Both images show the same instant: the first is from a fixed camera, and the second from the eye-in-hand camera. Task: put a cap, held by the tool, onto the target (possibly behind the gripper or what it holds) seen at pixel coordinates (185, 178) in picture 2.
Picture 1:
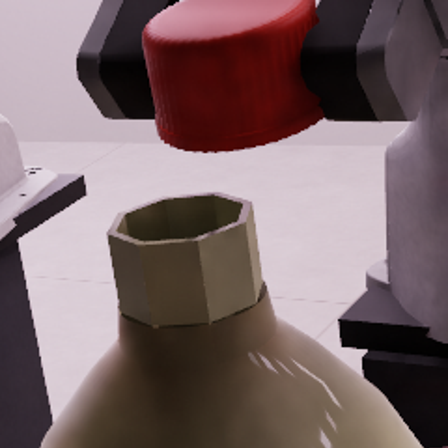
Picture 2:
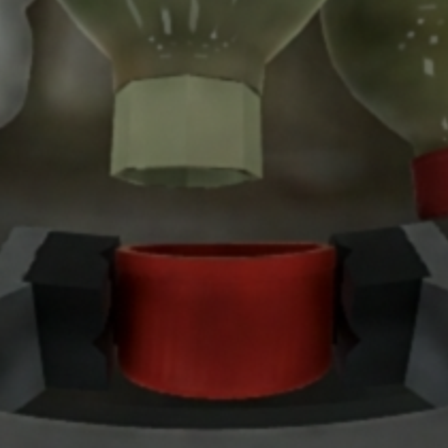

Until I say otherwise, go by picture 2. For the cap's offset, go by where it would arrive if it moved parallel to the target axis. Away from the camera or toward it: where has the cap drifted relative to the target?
Toward it
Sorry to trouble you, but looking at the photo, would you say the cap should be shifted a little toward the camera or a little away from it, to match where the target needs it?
away
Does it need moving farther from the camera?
Yes.
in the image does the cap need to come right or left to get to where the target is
left
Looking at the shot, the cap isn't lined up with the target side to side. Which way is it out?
Right
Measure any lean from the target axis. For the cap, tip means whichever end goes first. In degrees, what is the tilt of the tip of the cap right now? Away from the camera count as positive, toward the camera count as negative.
-7°
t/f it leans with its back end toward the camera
false
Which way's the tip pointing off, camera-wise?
Toward the camera.
